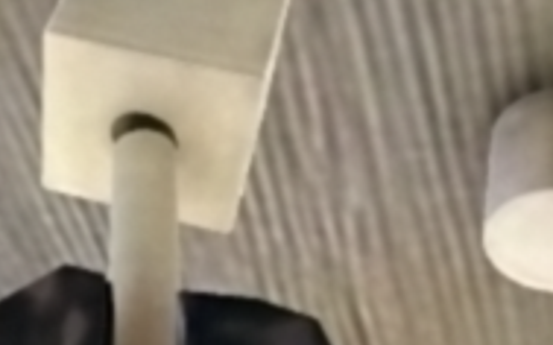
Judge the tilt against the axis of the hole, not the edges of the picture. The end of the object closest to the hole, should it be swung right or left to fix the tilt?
It should be swung right.
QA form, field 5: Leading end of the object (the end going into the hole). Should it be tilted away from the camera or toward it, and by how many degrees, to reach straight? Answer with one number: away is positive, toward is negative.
-4°
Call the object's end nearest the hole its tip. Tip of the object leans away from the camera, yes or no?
Yes
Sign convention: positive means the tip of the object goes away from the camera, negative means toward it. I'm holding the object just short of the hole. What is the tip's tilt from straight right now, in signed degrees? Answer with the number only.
4
